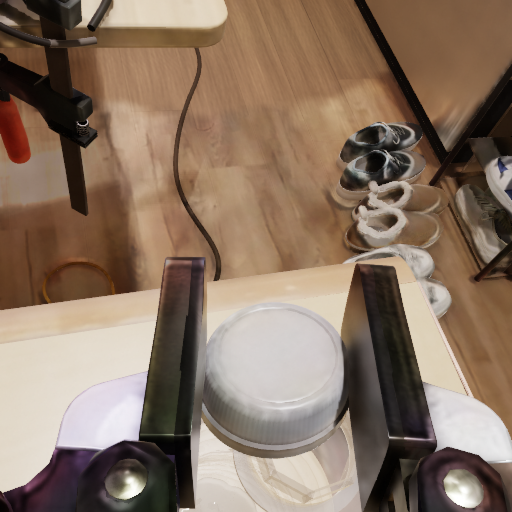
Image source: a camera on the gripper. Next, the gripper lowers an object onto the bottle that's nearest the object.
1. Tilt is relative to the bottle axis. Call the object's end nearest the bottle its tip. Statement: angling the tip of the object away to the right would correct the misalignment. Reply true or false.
false
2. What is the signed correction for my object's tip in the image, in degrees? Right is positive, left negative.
-8°
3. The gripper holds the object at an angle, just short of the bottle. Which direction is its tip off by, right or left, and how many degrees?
Right, 8 degrees
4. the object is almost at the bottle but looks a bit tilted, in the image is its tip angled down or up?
its tip is angled down.
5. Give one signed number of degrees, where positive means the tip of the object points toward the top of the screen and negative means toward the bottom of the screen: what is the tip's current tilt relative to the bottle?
-14
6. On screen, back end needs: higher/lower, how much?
Lower, 14°
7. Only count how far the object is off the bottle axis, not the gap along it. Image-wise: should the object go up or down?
Down
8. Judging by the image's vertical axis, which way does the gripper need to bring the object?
Down
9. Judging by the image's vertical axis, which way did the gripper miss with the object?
Up
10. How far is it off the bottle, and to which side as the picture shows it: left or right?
12 mm to the left
